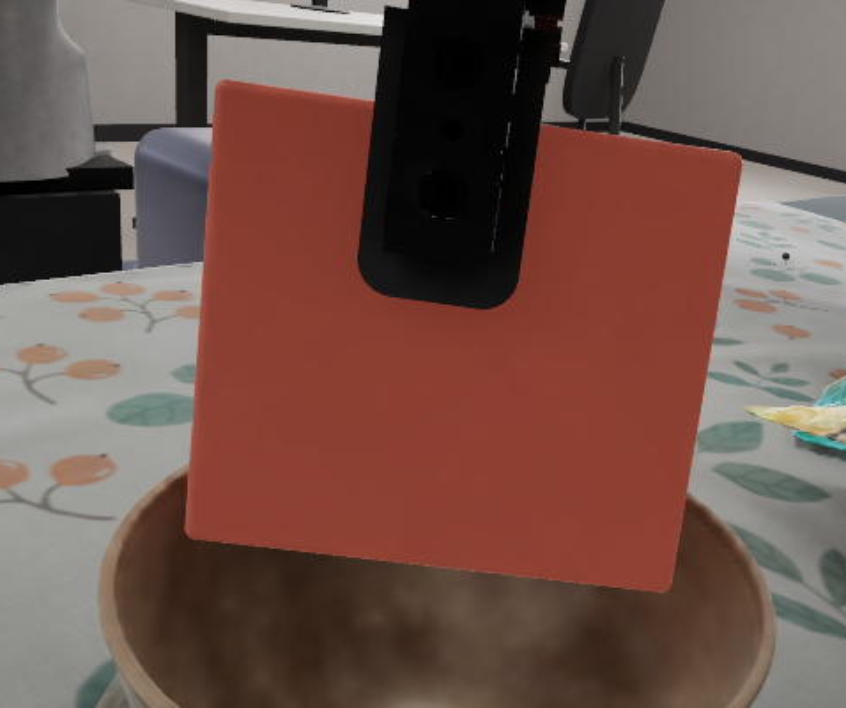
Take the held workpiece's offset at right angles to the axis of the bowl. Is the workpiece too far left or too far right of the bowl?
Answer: left
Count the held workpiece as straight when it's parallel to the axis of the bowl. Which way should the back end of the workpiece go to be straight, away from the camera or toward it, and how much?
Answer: Toward the camera, 9.8 degrees.
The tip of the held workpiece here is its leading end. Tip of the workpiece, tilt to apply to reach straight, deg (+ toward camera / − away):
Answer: -9.8°
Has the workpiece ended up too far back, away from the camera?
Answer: Yes
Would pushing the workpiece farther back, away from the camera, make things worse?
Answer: Yes
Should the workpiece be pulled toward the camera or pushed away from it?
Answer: pulled
